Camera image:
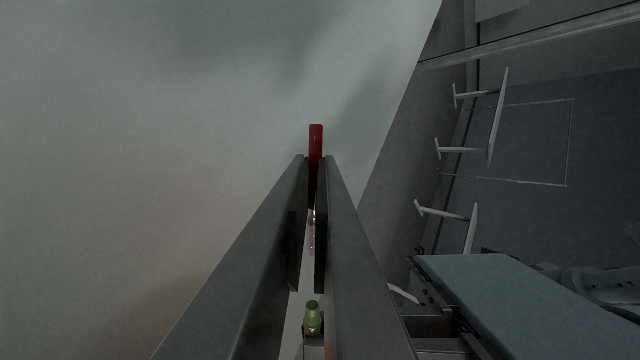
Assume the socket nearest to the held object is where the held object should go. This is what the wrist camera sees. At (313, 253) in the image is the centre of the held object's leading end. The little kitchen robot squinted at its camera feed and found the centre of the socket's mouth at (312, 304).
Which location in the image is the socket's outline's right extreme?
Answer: (318, 304)

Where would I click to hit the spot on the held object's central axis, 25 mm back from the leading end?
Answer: (313, 214)

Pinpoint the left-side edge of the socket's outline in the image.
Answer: (306, 305)

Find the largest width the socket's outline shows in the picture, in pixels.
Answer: 12

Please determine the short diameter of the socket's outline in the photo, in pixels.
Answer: 10

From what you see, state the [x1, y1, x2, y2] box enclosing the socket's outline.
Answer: [306, 300, 318, 310]

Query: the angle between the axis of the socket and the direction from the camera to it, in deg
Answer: 46.8

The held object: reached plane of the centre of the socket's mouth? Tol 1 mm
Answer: no

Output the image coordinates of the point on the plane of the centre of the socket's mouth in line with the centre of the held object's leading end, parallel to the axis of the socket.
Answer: (312, 302)

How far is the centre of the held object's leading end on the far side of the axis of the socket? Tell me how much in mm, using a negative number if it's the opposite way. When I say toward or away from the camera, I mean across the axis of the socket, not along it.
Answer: 1.6

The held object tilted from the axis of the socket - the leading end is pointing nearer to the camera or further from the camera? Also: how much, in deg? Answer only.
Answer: 8.7° further
